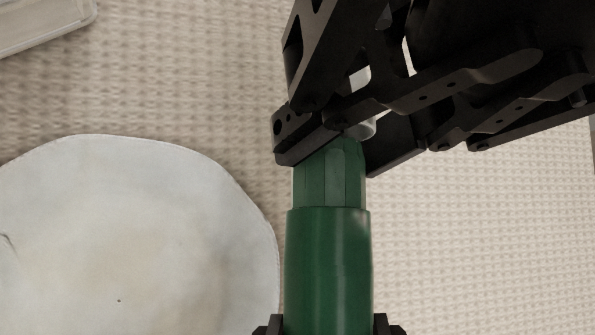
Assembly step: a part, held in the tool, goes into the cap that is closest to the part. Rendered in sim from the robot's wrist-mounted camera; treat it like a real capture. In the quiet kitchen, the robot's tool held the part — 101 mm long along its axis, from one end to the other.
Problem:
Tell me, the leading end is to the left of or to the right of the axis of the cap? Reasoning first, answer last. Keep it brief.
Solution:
Leading end at [327, 143], cap at [332, 133]
Gap along the axis ≈ 3.5 mm
Pushed straight in, it lands at [327, 135]
Its miss has a component of 4.3 px to the left
Scale that way ≈ 2.22 px/mm
Offset = 4.3 / 2.22 = 1.9 mm
Answer: left
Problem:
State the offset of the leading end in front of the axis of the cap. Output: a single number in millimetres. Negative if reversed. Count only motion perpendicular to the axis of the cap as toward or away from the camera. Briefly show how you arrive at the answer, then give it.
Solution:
Leading end at [327, 143], cap at [332, 133]
Gap along the axis ≈ 3.5 mm
Pushed straight in, it lands at [327, 135]
Its miss has a component of 2.6 px away from the viewer
Scale that way ≈ 0.64 px/mm
Offset = 2.6 / 0.64 = 4.1 mm
Answer: -4.1
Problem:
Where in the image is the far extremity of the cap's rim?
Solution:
[332, 143]
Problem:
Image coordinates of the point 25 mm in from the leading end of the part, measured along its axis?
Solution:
[328, 197]
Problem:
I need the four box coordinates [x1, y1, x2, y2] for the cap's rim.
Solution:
[293, 121, 371, 143]
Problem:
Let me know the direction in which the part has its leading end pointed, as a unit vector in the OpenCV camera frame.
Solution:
[0.01, -0.98, 0.22]
